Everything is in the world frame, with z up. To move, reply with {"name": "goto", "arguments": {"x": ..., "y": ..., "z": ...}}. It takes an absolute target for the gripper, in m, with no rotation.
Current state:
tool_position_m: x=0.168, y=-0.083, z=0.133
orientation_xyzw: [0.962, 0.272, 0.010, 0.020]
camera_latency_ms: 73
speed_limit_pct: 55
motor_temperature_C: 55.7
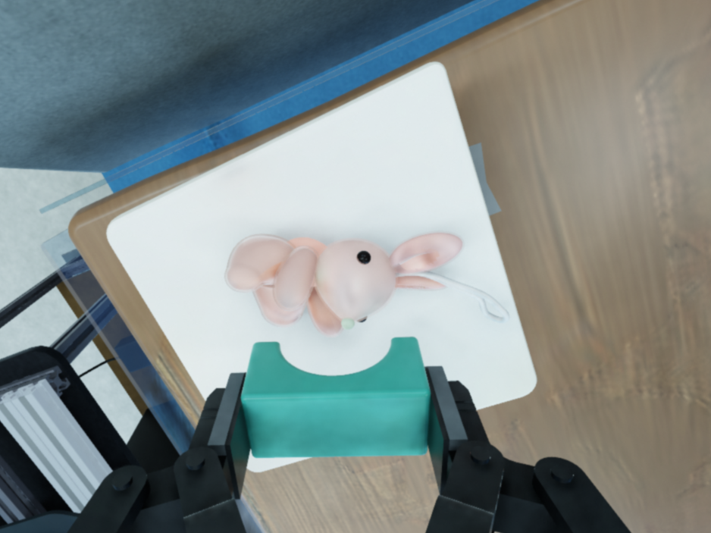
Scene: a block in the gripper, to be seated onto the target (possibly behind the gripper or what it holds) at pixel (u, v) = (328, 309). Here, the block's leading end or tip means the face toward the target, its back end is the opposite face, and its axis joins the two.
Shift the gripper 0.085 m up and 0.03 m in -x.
{"name": "goto", "arguments": {"x": 0.138, "y": -0.083, "z": 0.218}}
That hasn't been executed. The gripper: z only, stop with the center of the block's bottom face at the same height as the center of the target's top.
{"name": "goto", "arguments": {"x": 0.168, "y": -0.083, "z": 0.101}}
